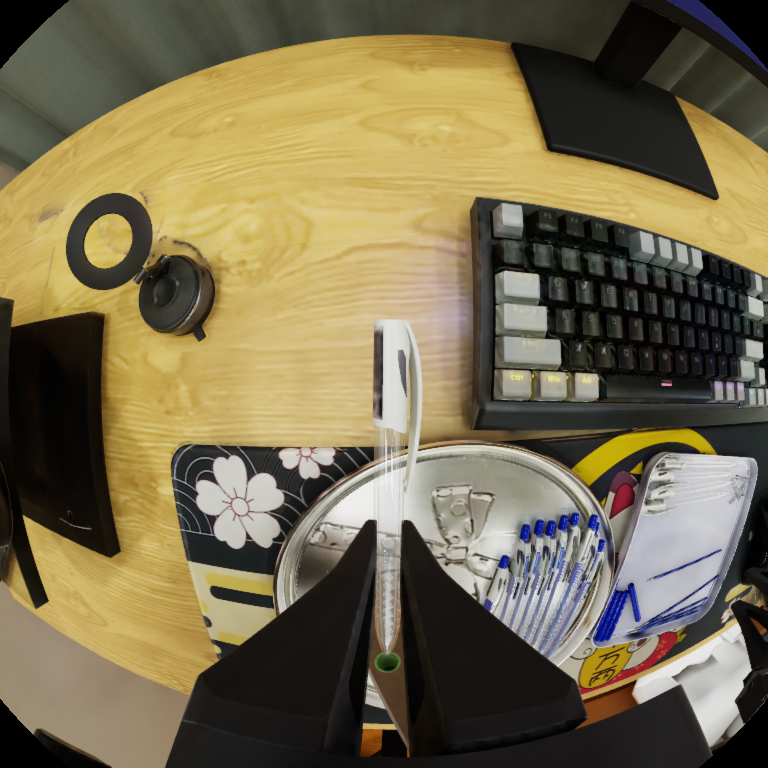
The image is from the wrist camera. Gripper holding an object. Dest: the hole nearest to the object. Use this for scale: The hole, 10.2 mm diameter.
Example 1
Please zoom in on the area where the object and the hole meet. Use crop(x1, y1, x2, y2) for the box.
crop(320, 580, 450, 710)
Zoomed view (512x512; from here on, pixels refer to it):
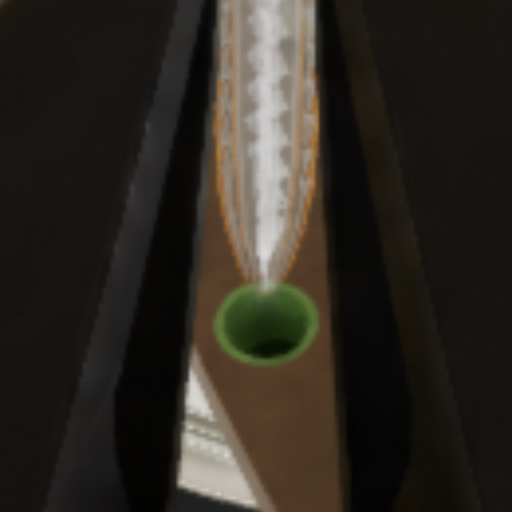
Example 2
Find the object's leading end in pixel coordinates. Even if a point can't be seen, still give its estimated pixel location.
(264, 283)
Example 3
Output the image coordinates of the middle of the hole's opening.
(266, 322)
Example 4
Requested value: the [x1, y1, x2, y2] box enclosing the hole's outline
[223, 287, 309, 358]
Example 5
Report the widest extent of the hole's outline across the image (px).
87
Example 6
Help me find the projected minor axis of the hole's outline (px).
70
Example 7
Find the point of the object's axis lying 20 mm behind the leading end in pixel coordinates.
(266, 172)
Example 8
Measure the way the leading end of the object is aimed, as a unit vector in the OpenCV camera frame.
[0.00, 0.98, 0.18]
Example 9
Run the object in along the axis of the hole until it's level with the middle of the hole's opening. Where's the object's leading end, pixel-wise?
(279, 355)
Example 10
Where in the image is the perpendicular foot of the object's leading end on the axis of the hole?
(250, 247)
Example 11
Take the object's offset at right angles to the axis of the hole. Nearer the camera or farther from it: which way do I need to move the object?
Farther from it.
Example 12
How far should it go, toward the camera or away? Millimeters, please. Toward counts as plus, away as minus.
-4.9 mm
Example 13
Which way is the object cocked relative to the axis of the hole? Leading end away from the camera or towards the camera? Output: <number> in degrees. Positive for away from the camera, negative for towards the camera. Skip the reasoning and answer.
-8
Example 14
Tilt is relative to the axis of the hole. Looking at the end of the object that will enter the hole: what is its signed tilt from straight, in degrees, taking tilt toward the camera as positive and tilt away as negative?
8°
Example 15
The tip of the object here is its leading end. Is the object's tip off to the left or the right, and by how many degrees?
The left, 6°
